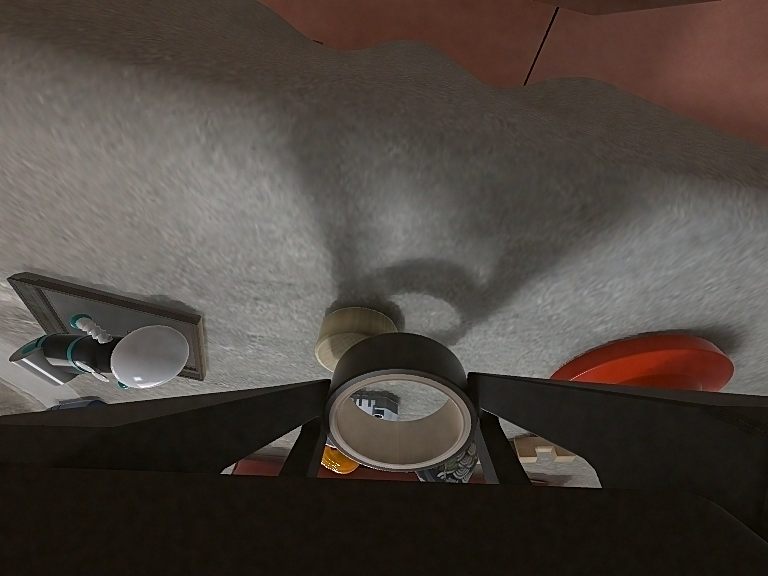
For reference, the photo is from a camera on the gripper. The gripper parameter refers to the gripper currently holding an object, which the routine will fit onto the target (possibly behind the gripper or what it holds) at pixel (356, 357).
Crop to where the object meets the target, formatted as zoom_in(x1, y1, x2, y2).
zoom_in(230, 210, 550, 530)
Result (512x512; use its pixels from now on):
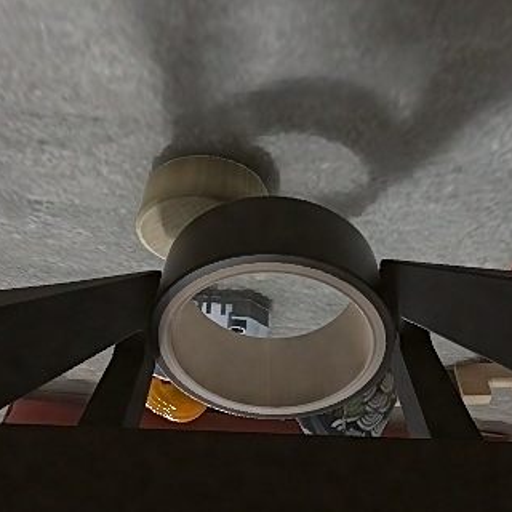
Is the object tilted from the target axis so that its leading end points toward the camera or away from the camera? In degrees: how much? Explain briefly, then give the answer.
If it were straight, the object would be seen about 62° from end-on
It's seen about 46° from end-on
Its tail end leans 62 - 46 = 16° toward the camera, so its leading end points away from the camera
So: away, 16°
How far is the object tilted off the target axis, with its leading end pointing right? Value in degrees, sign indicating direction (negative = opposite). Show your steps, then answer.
Leading end at (270, 280)
10 mm back along its center line: (270, 317)
If it were straight, that would be at (270, 324)
The difference has a component of 1.2 px left
At about 4.7 px/mm, that's 1.2 / 4.7 = 0.3 mm
Its tail end leans asin(0.3 / 10) = 2° that way, so its leading end points right
So: 2
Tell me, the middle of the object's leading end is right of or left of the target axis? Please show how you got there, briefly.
Leading end at (270, 280), target at (202, 236)
Gap along the axis ≈ 8.4 mm
Pushed straight on, it lands at (270, 248)
Its miss has a component of 68.6 px right
Scale that way ≈ 4.11 px/mm
Offset = 68.6 / 4.11 = 16.7 mm
So: right
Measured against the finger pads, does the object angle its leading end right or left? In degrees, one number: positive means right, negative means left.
0
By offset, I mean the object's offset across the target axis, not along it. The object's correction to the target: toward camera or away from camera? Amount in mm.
Toward camera, 3.5 mm.
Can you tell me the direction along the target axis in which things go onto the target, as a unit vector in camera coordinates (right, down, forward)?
[0.04, -0.67, 0.74]
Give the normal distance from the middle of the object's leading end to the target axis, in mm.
17.0 mm
